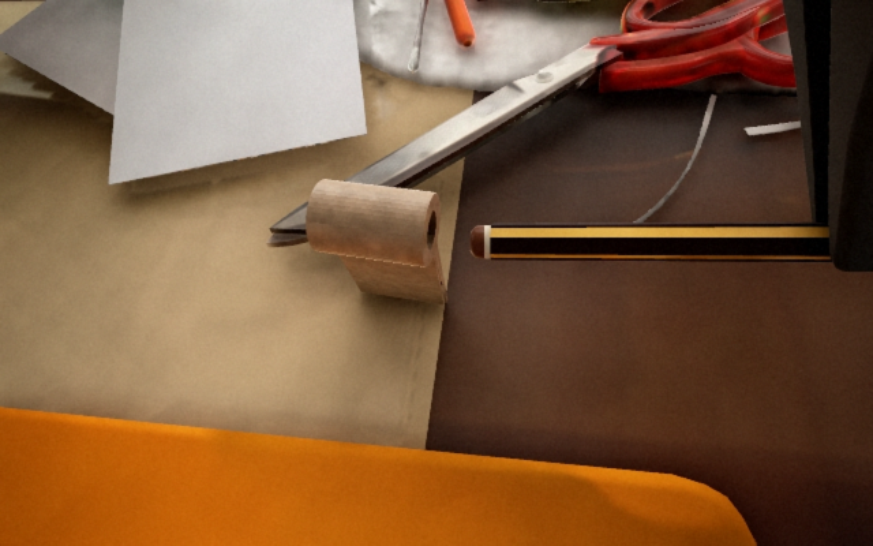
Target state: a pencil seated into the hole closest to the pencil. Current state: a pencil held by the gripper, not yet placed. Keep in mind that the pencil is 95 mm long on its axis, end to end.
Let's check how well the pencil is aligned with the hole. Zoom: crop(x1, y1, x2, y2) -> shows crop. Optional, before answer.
crop(400, 120, 640, 360)
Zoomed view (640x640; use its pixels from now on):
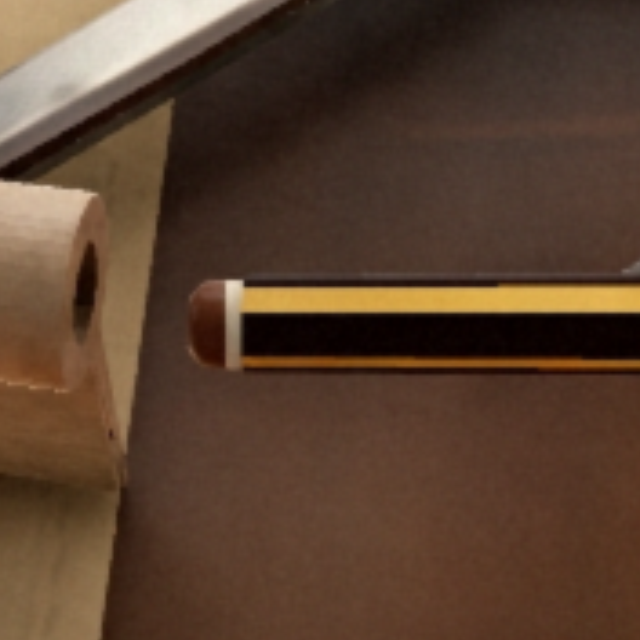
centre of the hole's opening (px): (85, 293)
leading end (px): (189, 324)
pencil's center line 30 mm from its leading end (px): (606, 325)
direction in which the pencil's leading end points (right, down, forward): [-0.99, -0.01, 0.16]
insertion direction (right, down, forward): [-0.97, -0.15, 0.19]
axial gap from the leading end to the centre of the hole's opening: 9 mm
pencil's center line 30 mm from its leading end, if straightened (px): (604, 380)
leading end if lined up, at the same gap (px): (195, 308)
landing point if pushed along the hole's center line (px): (78, 309)
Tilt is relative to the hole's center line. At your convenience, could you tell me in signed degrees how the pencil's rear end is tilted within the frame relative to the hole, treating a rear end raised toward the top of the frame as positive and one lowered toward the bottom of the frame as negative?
+8°
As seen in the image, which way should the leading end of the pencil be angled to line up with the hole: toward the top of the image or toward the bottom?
top
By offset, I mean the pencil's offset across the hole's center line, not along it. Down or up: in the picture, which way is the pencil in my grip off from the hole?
down
